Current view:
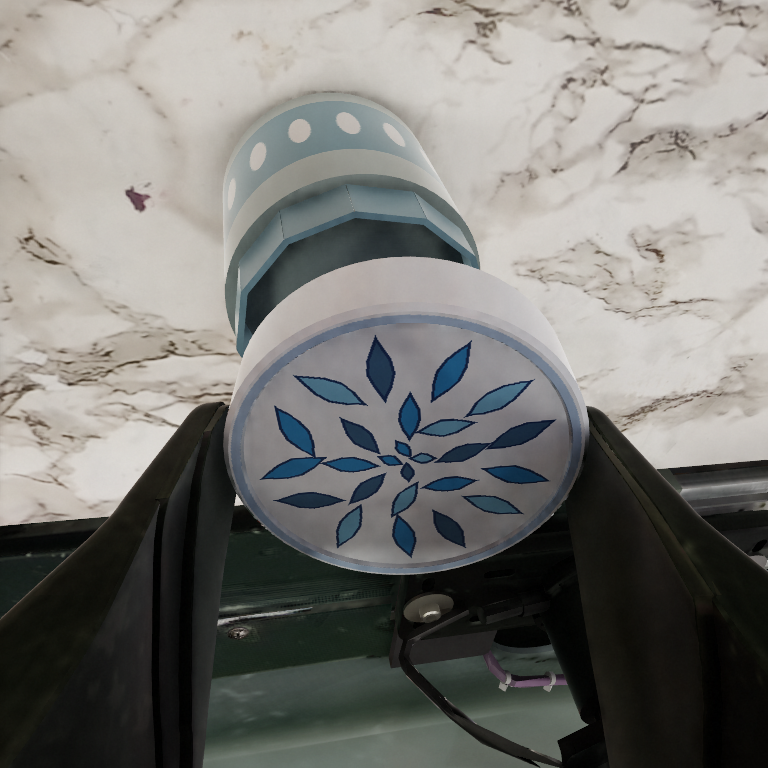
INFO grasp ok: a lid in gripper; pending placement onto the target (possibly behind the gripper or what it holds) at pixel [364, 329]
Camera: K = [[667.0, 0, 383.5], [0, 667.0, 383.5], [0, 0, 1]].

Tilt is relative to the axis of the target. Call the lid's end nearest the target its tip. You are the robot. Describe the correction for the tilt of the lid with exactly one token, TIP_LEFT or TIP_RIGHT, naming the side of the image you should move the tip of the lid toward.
TIP_LEFT
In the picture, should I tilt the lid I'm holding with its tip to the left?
Yes
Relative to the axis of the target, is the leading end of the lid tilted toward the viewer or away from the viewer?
Away
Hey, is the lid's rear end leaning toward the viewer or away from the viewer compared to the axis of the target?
Toward
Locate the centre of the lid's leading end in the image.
(402, 406)
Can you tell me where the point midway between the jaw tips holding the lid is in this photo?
(405, 395)
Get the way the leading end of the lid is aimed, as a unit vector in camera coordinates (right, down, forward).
[-0.02, -0.60, 0.80]
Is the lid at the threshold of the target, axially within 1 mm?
No
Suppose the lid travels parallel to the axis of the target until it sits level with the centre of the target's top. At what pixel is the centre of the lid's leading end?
(378, 326)
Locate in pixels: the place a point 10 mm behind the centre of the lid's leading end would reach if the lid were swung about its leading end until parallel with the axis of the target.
(414, 443)
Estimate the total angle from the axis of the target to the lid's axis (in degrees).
11°
